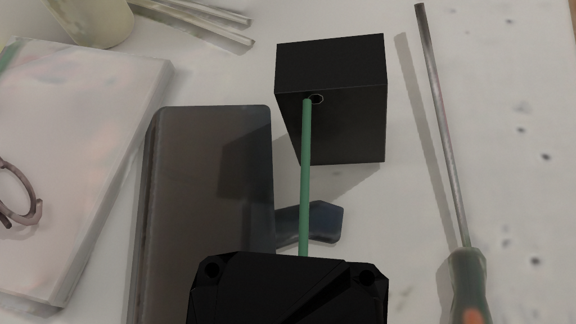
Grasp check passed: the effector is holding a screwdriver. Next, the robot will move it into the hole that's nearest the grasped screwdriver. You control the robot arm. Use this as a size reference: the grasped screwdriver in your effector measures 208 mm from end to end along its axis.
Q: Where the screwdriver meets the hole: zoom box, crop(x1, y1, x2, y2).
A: crop(260, 50, 360, 150)
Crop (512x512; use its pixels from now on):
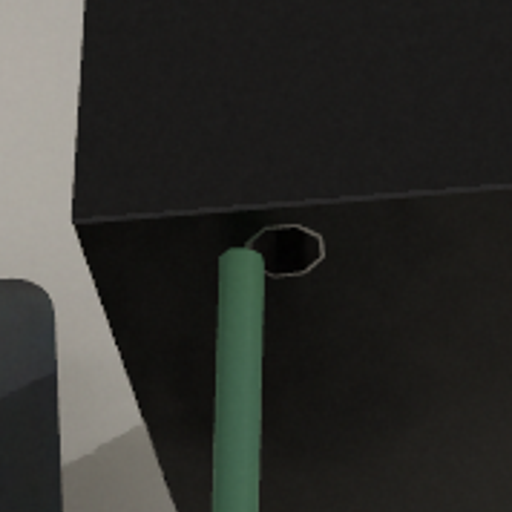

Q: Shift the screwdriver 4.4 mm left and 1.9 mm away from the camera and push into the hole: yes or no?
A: No. That move goes the wrong way. Swing the screwdriver's rear end 5° towards the camera, pivoting on its leading end. Move the screwdriver 4.4 mm right and 1.9 mm away from the camera. Then push it straight in.

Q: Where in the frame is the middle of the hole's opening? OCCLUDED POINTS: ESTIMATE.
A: [285, 251]

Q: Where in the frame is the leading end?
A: [242, 259]

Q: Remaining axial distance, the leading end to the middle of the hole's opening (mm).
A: 2.4 mm

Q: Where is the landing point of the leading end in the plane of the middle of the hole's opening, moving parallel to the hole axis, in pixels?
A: [242, 240]

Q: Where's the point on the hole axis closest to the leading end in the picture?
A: [285, 270]
